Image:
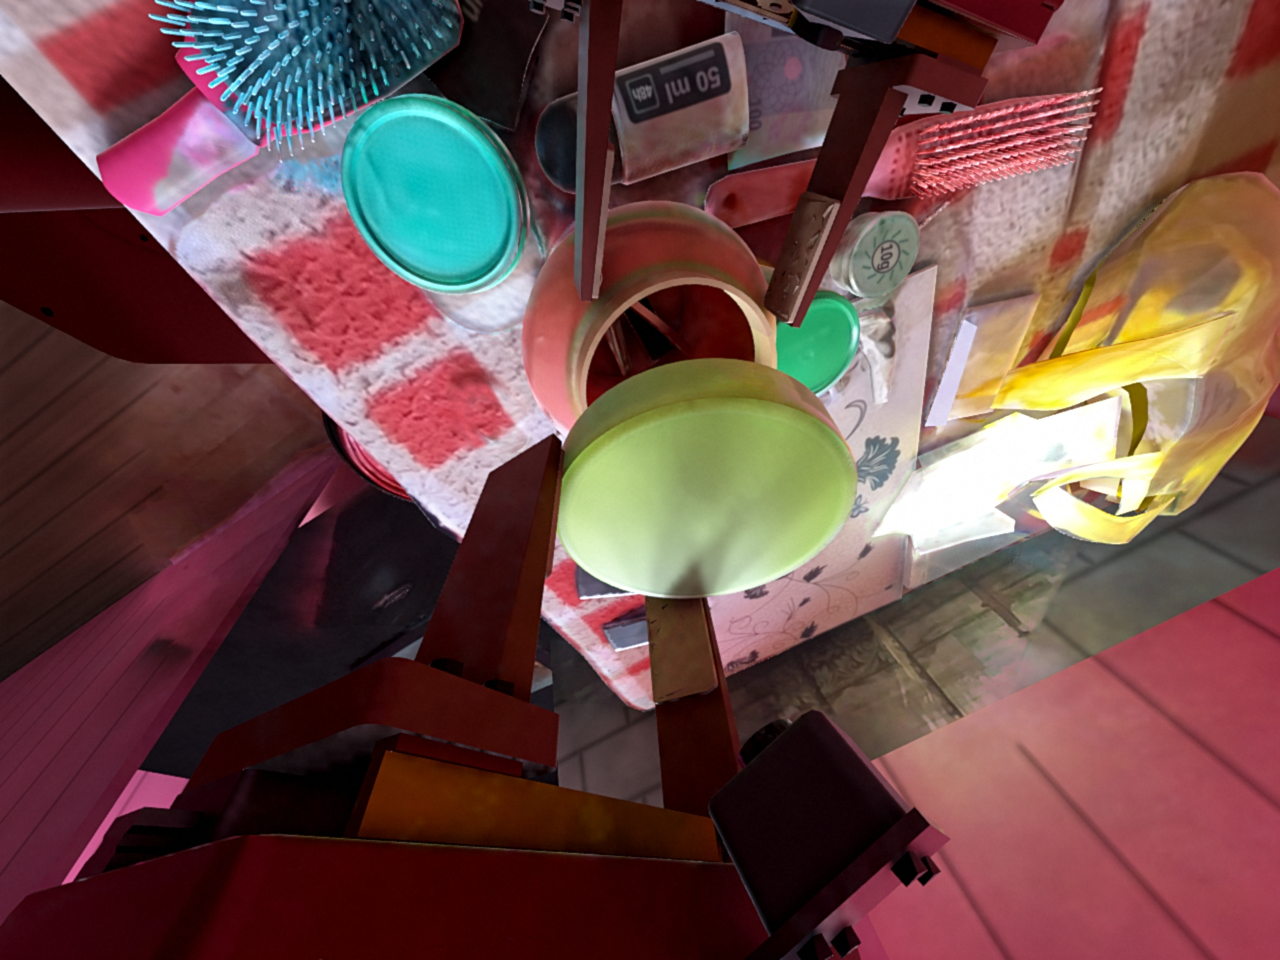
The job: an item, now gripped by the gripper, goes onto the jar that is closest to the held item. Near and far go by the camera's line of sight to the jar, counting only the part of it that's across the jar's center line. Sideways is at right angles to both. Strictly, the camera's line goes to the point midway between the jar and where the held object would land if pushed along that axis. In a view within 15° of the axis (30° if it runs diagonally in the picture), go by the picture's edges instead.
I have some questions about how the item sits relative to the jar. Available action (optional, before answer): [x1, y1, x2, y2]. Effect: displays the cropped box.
[390, 170, 940, 720]
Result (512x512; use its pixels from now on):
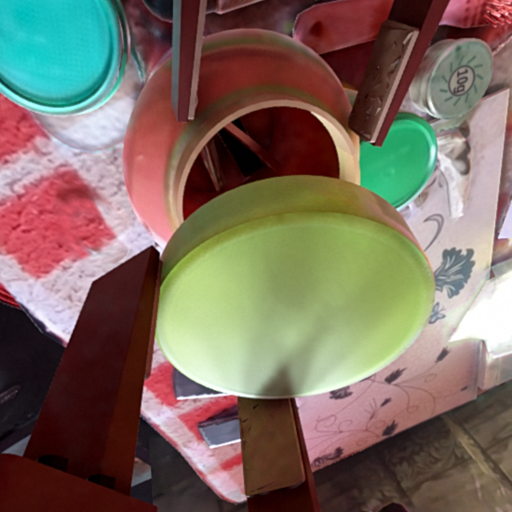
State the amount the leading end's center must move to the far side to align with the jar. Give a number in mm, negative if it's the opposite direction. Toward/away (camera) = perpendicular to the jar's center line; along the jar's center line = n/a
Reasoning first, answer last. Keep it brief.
Leading end at (284, 292), jar at (272, 204)
Gap along the axis ≈ 44.7 mm
Pushed straight on, it lands at (248, 232)
Its miss has a component of 9.0 px to the far side
Scale that way ≈ 2.07 px/mm
Offset = 9.0 / 2.07 = 4.3 mm
=> -4.3
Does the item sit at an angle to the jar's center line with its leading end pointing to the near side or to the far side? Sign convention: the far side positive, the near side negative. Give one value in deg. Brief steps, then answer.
Leading end at (284, 292)
10 mm back along its center line: (288, 314)
If it were straight, that would be at (295, 310)
The difference has a component of 0.5 px to the far side
At about 2.32 px/mm, that's 0.5 / 2.32 = 0.2 mm
Its back end leans asin(0.2 / 10) = 1° that way, so its leading end points to the near side
=> -1
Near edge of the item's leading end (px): (212, 199)
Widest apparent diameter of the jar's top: 196 px
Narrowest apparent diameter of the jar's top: 168 px
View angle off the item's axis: 46°
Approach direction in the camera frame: [-0.23, -0.56, 0.79]
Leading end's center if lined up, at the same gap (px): (315, 258)
